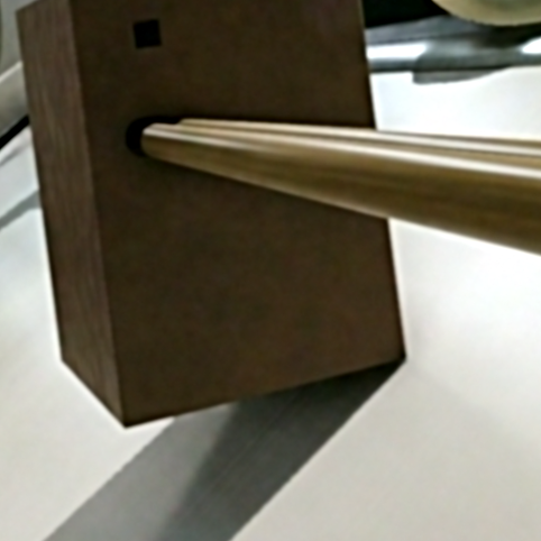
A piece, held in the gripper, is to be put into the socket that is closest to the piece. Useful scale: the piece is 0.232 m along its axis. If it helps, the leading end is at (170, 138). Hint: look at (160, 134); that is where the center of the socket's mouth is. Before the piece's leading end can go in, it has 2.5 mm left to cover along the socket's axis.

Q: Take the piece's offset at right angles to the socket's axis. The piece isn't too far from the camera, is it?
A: Yes, it is.
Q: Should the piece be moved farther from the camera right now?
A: No
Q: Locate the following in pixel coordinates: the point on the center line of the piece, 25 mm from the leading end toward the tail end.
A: (235, 147)
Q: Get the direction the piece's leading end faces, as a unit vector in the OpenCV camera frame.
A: [-0.30, 0.02, 0.95]
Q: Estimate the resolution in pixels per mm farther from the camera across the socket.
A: 5.8
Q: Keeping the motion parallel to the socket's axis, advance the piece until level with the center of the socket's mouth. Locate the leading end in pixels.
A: (164, 137)
